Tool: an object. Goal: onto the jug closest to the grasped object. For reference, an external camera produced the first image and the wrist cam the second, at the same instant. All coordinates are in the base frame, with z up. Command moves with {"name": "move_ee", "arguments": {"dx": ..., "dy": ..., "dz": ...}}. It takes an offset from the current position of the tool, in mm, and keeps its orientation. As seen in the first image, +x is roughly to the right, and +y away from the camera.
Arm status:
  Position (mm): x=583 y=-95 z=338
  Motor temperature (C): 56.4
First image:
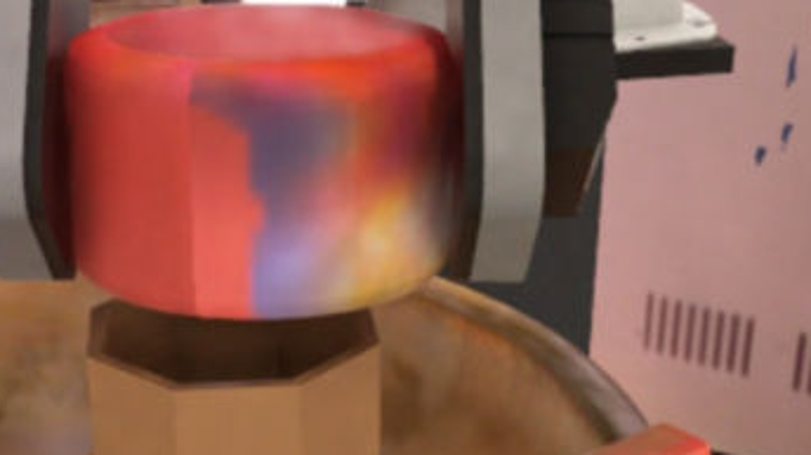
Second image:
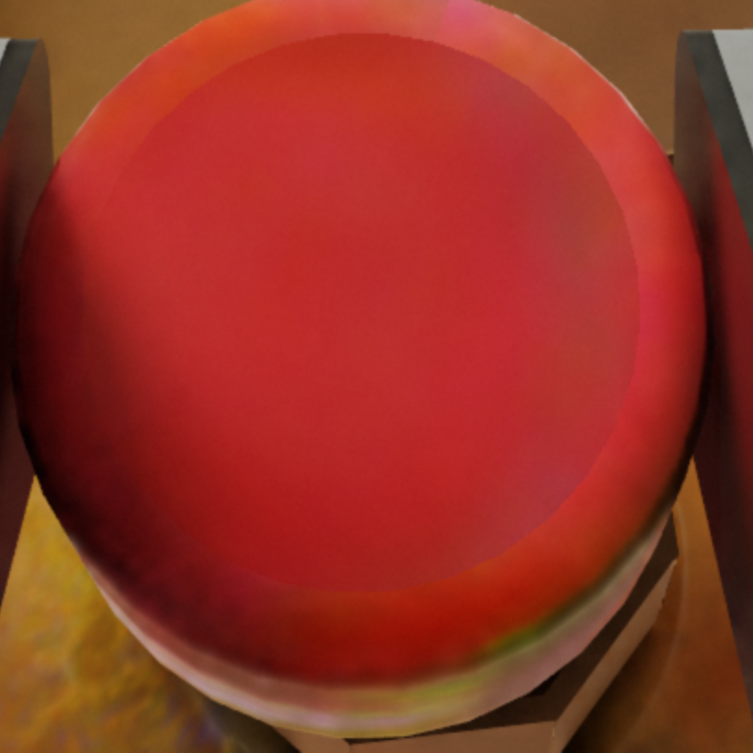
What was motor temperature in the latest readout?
56.4 C

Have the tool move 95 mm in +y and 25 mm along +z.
{"name": "move_ee", "arguments": {"dx": 0, "dy": 95, "dz": 25}}

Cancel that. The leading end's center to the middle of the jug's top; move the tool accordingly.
{"name": "move_ee", "arguments": {"dx": -4, "dy": 2, "dz": -8}}
